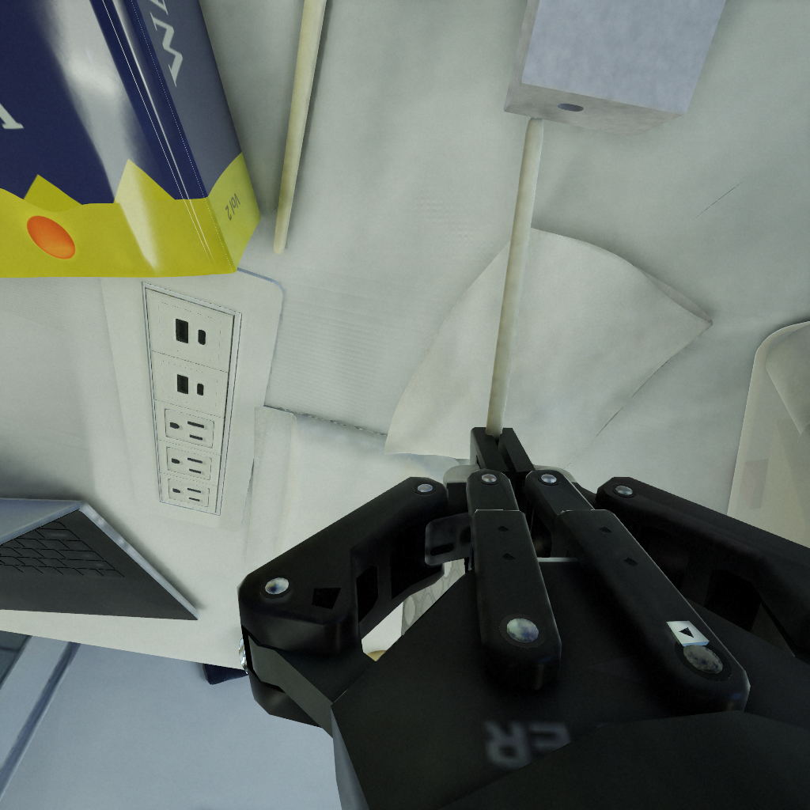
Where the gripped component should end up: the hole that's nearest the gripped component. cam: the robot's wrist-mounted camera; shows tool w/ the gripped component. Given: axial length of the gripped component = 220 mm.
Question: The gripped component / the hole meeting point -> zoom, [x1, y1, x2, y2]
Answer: [450, 70, 630, 250]
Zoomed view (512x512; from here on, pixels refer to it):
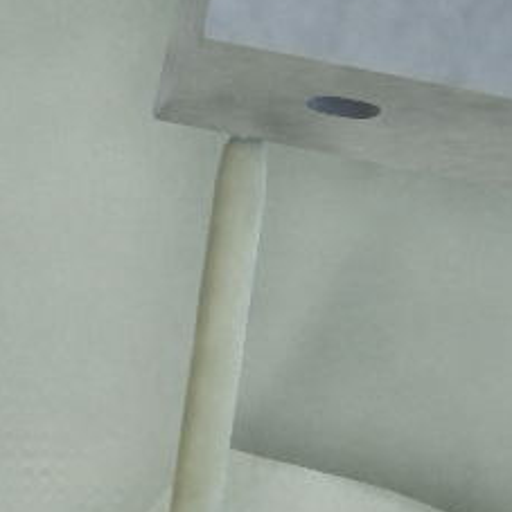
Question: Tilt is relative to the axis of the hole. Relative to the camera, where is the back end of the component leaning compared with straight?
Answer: Away from the camera
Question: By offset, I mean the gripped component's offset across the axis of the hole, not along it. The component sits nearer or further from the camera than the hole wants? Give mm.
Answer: Further, 1.5 mm.
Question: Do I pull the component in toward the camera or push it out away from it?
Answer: Pull it in toward the camera, 1.5 mm.
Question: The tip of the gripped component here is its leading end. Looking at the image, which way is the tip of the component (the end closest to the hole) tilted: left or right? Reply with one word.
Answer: left
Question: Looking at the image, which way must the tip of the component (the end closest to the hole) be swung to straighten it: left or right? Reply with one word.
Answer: right
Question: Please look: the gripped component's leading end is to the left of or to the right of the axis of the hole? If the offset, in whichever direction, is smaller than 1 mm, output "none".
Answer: Left
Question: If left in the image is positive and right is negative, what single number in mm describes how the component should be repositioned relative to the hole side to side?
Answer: -7.1 mm
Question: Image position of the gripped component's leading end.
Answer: (246, 137)
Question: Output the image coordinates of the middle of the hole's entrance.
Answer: (343, 107)
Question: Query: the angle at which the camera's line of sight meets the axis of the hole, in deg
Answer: 76
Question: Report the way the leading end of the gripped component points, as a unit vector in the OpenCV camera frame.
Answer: [0.00, -0.83, -0.56]
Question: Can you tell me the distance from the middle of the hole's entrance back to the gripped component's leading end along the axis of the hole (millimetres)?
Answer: 2.7
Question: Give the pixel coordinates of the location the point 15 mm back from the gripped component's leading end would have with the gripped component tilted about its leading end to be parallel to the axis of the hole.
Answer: (197, 331)
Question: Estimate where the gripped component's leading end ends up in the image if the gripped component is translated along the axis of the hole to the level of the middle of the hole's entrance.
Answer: (255, 100)
